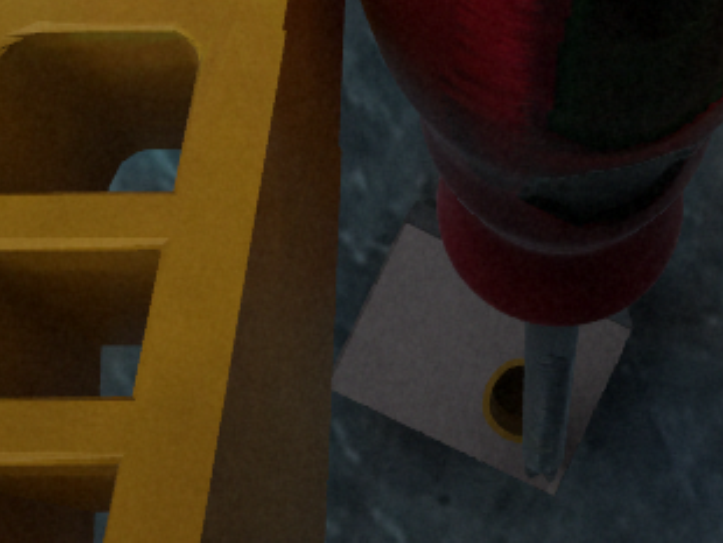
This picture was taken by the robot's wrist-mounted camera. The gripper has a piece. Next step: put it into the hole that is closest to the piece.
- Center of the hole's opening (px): [524, 401]
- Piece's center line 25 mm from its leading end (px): [544, 436]
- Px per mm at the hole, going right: 6.8
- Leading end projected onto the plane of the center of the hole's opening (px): [542, 467]
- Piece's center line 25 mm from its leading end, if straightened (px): [541, 513]
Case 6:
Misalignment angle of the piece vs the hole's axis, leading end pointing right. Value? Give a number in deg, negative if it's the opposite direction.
-1
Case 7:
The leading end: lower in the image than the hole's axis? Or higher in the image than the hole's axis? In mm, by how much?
9.7 mm lower
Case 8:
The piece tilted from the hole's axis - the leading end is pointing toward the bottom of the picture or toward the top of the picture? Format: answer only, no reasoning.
Down
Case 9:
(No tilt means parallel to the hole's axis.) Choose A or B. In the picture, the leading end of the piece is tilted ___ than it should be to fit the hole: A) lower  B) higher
A
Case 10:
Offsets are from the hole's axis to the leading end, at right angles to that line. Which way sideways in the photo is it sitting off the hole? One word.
right
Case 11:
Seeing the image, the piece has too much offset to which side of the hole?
The right
